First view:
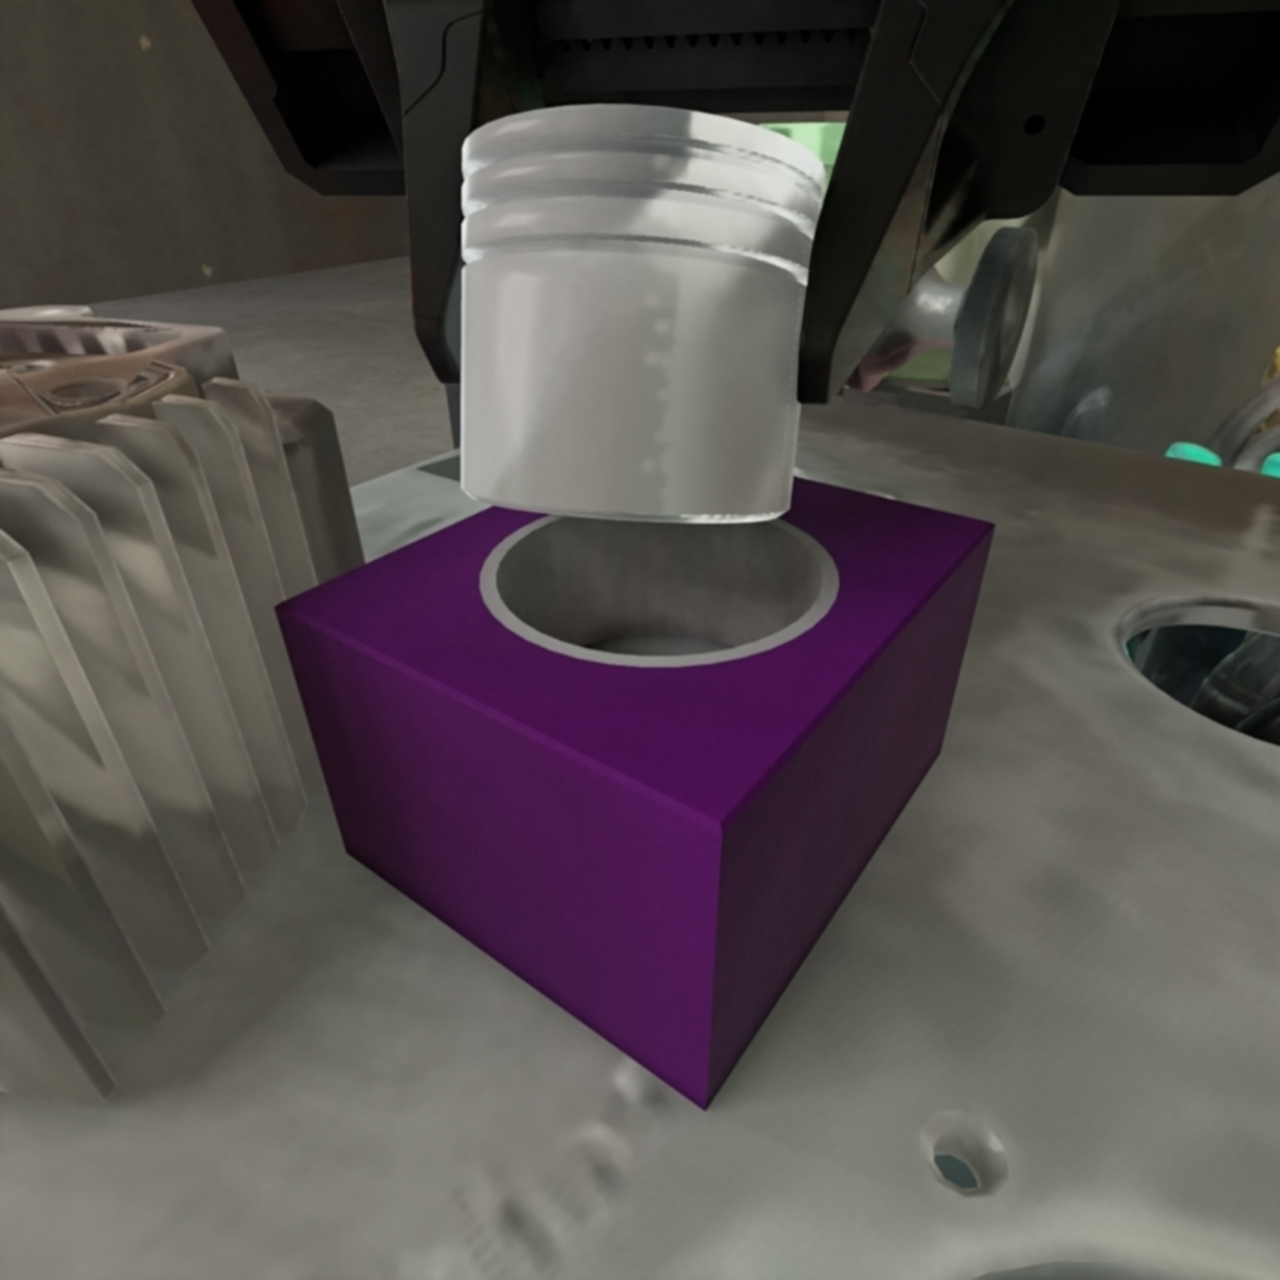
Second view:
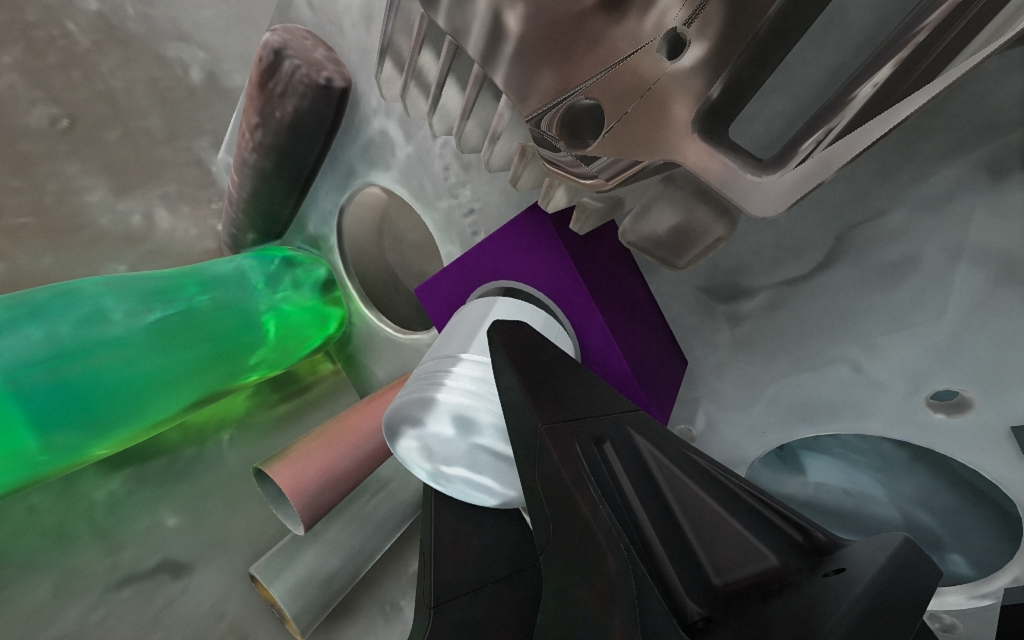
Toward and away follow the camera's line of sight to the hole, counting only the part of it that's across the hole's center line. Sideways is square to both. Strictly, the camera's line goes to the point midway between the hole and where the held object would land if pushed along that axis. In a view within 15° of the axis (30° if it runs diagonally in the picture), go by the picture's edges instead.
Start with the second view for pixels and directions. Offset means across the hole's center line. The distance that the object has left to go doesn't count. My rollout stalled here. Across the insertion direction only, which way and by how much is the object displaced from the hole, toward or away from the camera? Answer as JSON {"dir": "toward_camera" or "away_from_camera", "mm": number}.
{"dir": "toward_camera", "mm": 4.8}
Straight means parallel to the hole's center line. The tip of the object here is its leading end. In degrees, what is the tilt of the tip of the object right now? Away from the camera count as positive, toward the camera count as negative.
+3.1°
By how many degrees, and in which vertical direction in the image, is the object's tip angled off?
18.1° up
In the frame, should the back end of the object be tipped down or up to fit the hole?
up
